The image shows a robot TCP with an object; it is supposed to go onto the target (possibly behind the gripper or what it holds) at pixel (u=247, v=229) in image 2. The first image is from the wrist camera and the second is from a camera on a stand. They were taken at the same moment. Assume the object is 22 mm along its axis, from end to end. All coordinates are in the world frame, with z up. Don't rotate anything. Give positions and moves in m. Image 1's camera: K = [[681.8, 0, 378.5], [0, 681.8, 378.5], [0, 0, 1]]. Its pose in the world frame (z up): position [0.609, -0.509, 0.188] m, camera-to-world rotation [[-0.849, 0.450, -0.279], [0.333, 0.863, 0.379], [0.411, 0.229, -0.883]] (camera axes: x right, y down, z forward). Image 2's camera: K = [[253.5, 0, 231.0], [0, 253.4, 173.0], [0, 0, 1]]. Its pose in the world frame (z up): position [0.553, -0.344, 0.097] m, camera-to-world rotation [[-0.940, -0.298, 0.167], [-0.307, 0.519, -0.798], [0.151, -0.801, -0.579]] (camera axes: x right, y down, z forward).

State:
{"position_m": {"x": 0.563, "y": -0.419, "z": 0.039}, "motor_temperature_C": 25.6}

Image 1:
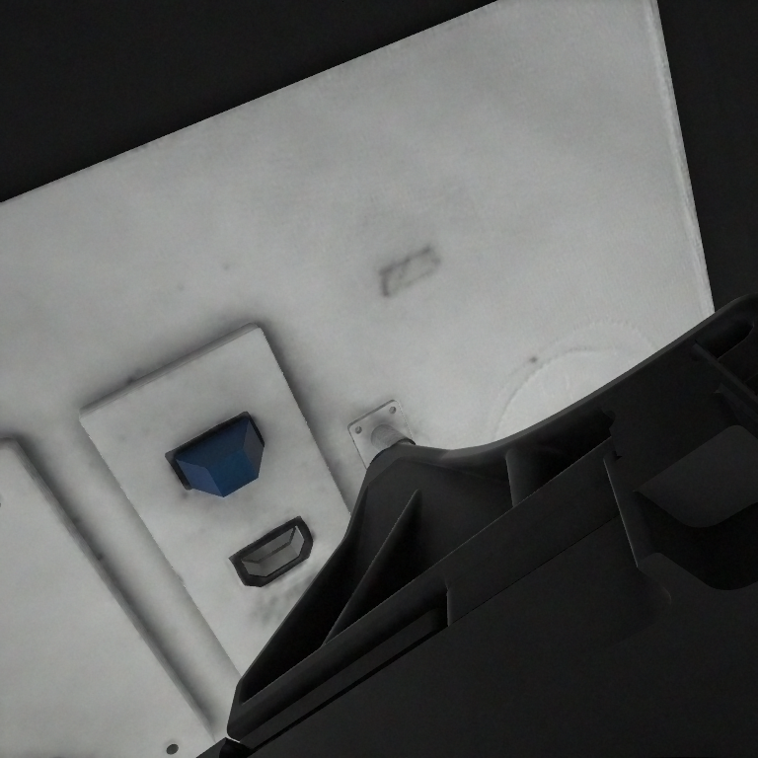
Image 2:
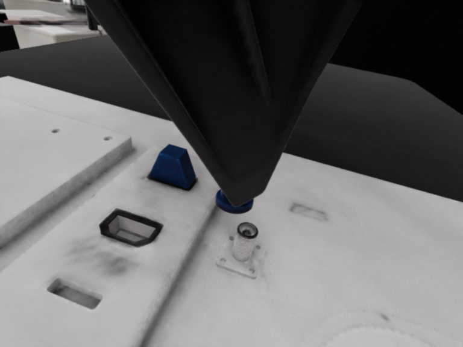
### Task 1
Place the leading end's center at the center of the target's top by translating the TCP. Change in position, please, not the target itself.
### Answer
{"x": -0.008, "y": 0.002, "z": -0.009}
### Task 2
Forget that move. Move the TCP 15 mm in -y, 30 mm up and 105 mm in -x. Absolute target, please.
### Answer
{"x": 0.458, "y": -0.434, "z": 0.069}
